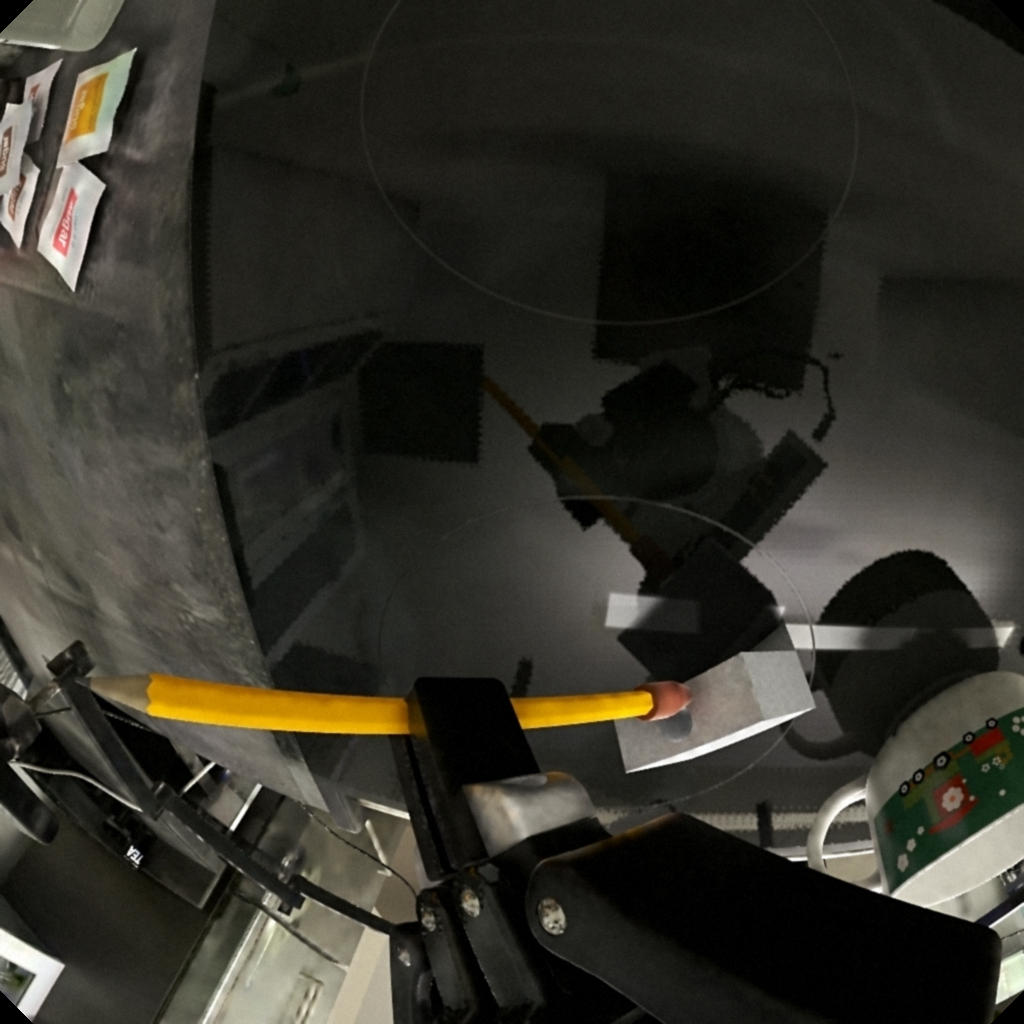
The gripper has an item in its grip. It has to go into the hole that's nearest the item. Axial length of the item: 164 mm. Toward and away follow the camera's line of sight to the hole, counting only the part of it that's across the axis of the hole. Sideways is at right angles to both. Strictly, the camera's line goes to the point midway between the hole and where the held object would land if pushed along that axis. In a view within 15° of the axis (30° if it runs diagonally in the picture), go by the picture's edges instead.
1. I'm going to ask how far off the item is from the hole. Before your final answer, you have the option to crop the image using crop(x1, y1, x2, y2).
crop(540, 610, 750, 820)
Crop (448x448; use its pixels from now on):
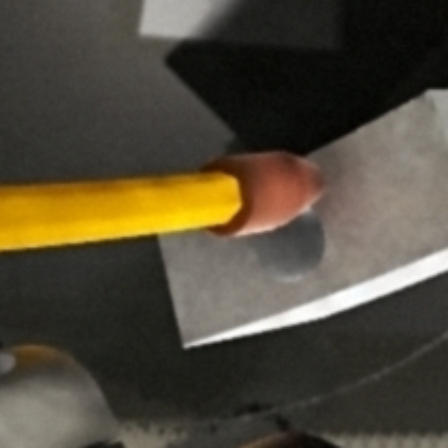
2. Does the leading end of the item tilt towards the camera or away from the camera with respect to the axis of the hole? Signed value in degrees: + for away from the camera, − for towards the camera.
5
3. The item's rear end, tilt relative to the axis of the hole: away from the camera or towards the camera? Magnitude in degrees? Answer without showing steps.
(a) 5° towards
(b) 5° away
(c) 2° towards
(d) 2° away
a
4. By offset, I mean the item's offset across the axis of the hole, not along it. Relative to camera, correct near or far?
Far
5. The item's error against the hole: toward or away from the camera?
Toward
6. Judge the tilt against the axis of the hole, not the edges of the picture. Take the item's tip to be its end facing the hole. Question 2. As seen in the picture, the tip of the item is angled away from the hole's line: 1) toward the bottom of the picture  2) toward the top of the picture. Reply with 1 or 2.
2
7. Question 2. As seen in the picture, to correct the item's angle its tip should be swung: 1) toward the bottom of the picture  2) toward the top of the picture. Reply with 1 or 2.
1
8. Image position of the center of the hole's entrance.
(289, 242)
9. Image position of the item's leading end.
(306, 185)
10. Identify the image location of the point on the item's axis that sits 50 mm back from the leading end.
(83, 211)
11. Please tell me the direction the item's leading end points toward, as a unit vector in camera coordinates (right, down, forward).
[0.80, 0.21, 0.57]
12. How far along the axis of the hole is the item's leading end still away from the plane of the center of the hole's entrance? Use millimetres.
1 mm
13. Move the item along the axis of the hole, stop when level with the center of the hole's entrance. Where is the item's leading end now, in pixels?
(312, 185)
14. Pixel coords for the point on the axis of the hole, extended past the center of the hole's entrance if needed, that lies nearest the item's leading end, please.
(283, 243)
